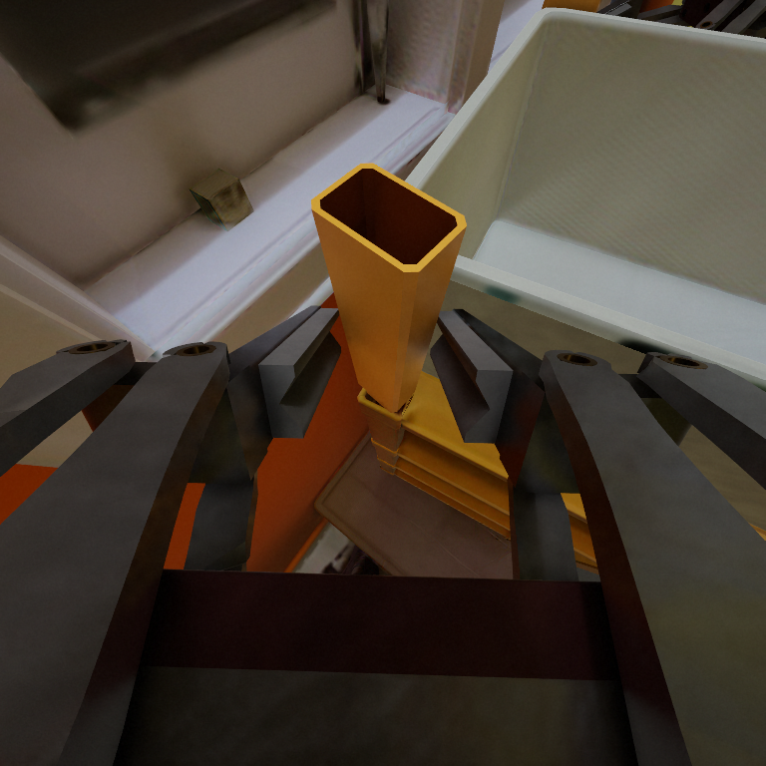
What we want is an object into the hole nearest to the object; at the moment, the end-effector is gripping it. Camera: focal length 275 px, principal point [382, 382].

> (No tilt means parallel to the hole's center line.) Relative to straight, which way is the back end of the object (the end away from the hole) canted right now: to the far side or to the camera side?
Camera side

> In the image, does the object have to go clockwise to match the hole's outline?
No.

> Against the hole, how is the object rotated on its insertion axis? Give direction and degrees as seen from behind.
Clockwise 13°

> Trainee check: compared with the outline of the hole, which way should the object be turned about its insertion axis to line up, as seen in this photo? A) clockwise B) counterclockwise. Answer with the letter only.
B
